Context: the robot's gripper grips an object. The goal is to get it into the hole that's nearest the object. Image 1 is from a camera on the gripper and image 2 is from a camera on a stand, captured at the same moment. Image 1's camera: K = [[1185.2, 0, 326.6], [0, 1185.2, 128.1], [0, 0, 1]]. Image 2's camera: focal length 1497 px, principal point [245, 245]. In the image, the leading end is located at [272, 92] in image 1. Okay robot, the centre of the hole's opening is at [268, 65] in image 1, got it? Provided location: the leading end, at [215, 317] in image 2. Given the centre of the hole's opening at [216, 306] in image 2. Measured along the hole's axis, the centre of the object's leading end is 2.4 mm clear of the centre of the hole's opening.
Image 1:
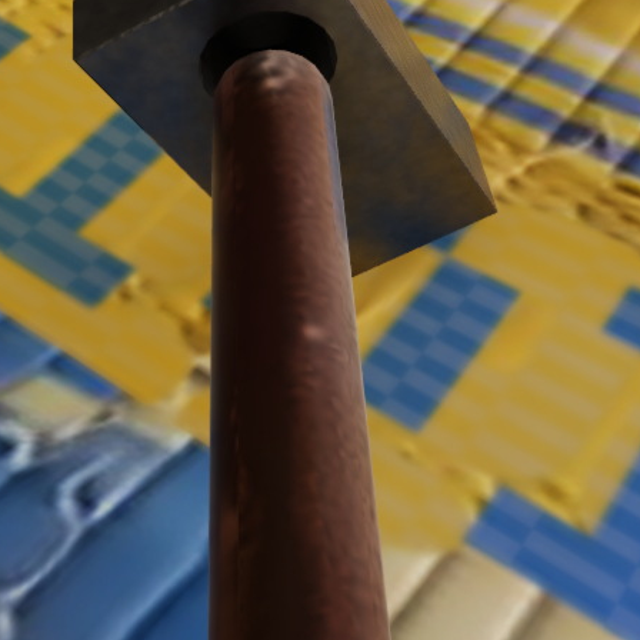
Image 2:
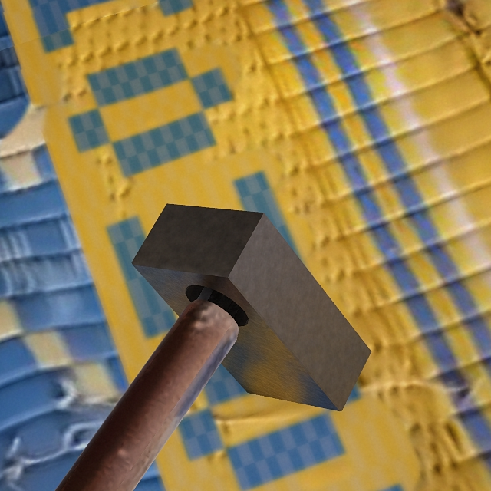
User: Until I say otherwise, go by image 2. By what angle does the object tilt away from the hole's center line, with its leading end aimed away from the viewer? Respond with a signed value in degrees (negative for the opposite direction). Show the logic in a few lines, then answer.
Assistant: If it were straight, the object would be seen about 69° from end-on
It's seen about 66° from end-on
Its rear end leans 69 - 66 = 3° toward the viewer, so its leading end points away from the viewer
So: 3
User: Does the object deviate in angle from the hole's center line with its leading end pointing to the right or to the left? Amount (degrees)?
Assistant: 5 degrees right
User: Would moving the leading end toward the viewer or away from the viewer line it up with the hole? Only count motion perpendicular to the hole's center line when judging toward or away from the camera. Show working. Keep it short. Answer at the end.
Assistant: Image 2: leading end at [215, 317], hole at [216, 306]
Image 1: leading end at [272, 92], hole at [268, 65]
Let g be the gap along the axis, d the offset away from image 2's camera, and s the offset to the right in image 2
s ≈ 1.7 mm
In image 2 it looks 3.8 mm out along the axis: 0.93 g + 0.37 d = 3.8
In image 1 it looks 5.1 mm out along the axis: 0.67 g + 0.69 d + 0.28 s = 5.1
Solving: g = 2.3 mm, d = 4.5 mm
So: Toward
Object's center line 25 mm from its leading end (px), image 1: [276, 185]
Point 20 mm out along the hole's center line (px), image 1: [281, 142]
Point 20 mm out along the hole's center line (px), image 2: [191, 351]
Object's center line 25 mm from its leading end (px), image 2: [178, 370]
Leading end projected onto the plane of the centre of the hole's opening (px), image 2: [218, 312]
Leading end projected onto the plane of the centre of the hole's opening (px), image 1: [270, 83]
